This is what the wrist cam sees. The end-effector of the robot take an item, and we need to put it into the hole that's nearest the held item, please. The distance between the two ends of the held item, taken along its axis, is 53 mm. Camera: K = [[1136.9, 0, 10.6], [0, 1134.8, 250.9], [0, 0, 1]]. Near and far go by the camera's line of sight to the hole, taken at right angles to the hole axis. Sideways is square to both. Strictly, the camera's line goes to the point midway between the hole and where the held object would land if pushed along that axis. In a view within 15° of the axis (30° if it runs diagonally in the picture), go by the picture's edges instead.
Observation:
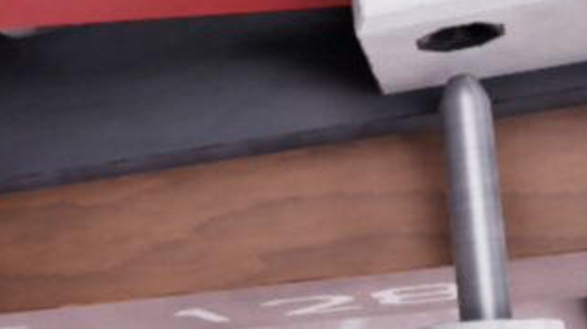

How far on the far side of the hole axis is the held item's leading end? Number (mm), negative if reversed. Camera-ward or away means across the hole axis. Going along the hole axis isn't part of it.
10

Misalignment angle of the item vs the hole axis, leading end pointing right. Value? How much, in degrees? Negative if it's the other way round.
1.3

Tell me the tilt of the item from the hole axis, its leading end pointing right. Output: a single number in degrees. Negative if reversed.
1.3
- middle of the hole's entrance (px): [459, 37]
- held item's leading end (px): [461, 76]
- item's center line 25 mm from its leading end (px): [485, 313]
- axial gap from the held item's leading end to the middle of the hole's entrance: 1 mm
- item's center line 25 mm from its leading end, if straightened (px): [491, 312]
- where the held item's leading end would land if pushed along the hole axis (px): [459, 65]
